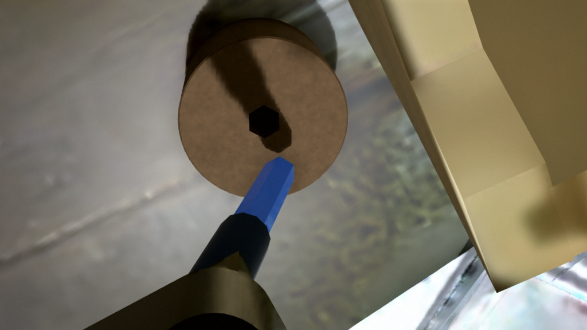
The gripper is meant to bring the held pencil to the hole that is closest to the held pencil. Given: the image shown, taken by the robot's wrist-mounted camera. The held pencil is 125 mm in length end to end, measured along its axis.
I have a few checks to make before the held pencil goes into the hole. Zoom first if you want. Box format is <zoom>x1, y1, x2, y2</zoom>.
<zoom>200, 110, 350, 260</zoom>
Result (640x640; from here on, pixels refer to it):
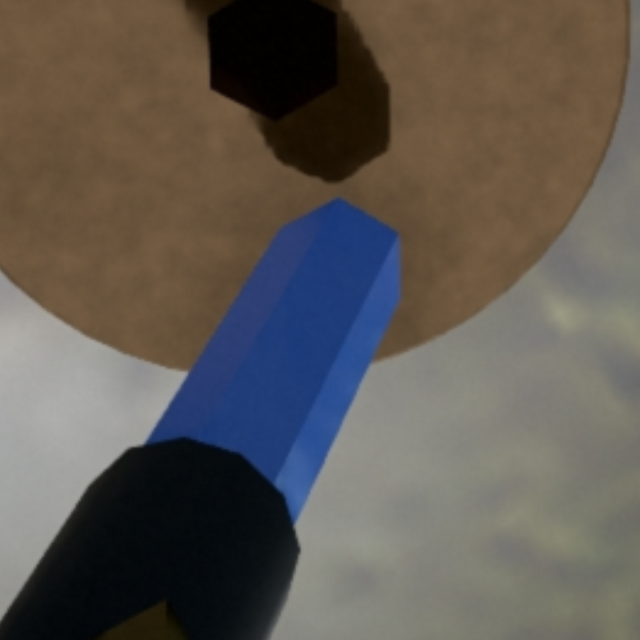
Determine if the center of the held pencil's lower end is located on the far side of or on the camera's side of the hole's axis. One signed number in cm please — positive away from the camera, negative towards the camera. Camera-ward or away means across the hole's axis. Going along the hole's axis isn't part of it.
1.10
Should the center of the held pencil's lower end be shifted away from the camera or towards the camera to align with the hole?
Towards
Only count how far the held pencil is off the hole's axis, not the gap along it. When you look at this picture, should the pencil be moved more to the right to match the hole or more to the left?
left
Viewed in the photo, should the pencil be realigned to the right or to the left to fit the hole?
Left
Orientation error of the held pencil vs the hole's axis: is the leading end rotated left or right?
Right
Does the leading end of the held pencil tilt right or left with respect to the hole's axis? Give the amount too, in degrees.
14° right
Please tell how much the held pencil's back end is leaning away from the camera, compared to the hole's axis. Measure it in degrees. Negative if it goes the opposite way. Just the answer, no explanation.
-5
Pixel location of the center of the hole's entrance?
[273, 51]
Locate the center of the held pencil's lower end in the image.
[340, 263]
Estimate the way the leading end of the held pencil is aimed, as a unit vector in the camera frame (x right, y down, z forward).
[0.16, -0.32, 0.94]
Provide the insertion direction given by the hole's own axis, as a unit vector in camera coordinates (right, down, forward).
[-0.10, -0.36, 0.93]
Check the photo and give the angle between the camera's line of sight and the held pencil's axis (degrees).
22
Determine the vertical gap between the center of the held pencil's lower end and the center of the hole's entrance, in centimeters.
1.44
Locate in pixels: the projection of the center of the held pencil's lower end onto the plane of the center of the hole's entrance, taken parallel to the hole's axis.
[324, 189]
